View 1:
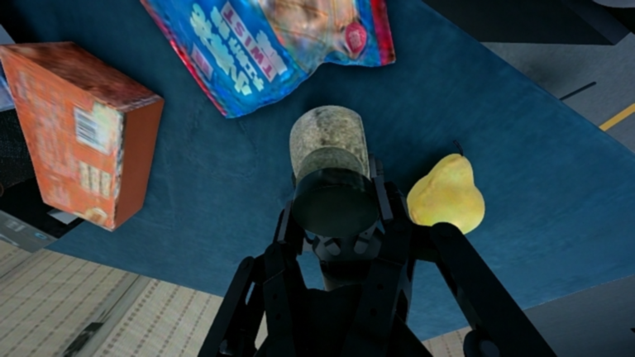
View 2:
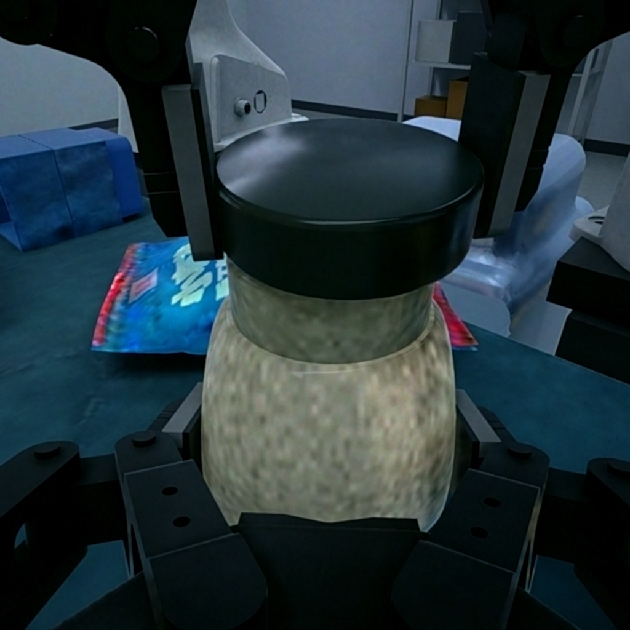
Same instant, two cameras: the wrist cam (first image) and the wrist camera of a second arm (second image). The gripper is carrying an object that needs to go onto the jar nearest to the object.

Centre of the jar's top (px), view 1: (330, 187)
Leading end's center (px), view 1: (334, 196)
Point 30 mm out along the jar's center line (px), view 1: (328, 216)
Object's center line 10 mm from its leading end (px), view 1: (334, 207)
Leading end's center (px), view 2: (344, 228)
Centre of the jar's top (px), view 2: (331, 249)
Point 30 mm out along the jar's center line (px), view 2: (333, 129)
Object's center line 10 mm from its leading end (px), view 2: (345, 191)
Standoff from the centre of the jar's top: 7.4 mm
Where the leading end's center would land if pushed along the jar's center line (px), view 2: (343, 256)
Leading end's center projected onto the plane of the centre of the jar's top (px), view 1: (334, 190)
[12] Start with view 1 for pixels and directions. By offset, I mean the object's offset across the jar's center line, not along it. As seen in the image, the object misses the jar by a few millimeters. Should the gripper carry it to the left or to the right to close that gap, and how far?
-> To the left, 3.8 mm
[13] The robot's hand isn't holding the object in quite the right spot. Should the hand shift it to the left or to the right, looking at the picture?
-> It should shift it to the left.
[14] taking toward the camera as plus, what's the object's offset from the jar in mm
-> -2.9 mm
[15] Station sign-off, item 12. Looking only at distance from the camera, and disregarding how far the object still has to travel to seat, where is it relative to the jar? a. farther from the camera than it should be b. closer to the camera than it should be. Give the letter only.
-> a
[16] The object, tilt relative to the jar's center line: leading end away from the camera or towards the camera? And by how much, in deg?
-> 6° towards
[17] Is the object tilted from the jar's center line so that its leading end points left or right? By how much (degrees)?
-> 1° left
